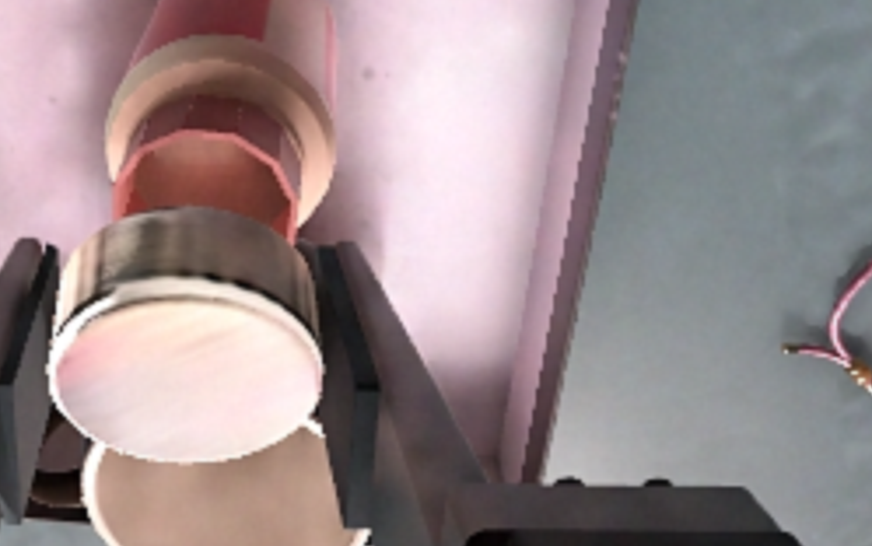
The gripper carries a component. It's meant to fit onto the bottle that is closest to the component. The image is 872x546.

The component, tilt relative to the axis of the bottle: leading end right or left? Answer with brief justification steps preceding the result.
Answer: Leading end at x=187, y=294
10 mm back along its center line: x=186, y=342
If it were straight, that would be at x=178, y=332
The difference has a component of 9.8 px right
At about 6.48 px/mm, that's 9.8 / 6.48 = 1.5 mm
Its back end leans asin(1.5 / 10) = 9° that way, so its leading end points left
Final answer: Left

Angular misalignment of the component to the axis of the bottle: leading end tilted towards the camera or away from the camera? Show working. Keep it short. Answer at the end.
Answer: Leading end at x=187, y=294
10 mm back along its center line: x=186, y=342
If it were straight, that would be at x=178, y=332
The difference has a component of 9.4 px away from the camera
At about 5.07 px/mm, that's 9.4 / 5.07 = 1.9 mm
Its back end leans asin(1.9 / 10) = 11° that way, so its leading end points towards the camera
Final answer: Towards

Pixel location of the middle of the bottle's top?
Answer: x=203, y=214

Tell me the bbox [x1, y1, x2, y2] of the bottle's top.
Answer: [112, 130, 298, 291]

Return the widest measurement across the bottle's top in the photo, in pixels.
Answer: 187 px

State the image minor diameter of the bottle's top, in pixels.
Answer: 159 px

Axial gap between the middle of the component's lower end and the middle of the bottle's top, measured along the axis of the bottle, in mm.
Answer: 26.0 mm

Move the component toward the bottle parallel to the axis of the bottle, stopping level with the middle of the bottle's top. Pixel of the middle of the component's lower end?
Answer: x=205, y=212
